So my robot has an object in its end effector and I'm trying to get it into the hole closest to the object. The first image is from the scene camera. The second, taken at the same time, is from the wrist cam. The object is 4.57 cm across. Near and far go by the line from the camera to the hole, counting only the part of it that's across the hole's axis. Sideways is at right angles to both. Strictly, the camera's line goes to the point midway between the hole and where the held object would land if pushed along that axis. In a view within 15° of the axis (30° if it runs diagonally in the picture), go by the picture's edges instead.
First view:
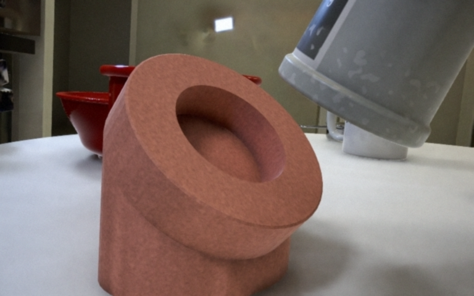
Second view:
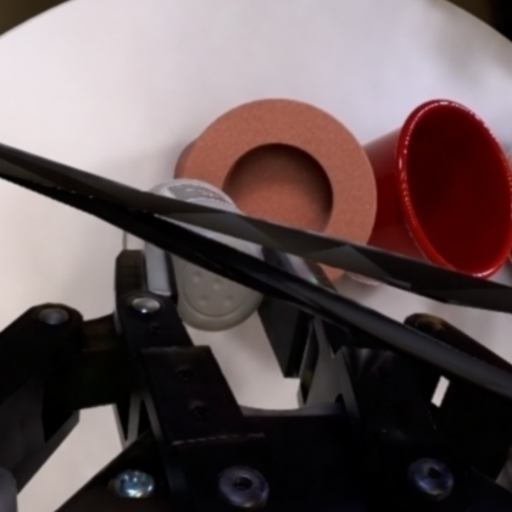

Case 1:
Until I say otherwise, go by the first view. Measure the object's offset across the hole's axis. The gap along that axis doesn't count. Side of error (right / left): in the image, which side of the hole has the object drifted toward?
Right

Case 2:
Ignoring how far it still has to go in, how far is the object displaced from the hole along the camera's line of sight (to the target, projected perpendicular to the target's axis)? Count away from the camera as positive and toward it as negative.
-22 mm

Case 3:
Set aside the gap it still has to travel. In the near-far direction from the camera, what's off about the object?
It's too near the camera.

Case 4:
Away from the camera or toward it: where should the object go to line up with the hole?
Away from it

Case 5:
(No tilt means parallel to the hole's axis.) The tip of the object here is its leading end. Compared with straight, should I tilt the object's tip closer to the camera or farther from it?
Farther from the camera.

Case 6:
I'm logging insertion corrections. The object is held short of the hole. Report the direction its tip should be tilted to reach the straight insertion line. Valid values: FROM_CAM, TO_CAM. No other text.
FROM_CAM

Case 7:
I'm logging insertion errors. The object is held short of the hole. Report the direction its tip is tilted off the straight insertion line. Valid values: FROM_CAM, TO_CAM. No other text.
TO_CAM

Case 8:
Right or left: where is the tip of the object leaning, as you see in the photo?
right
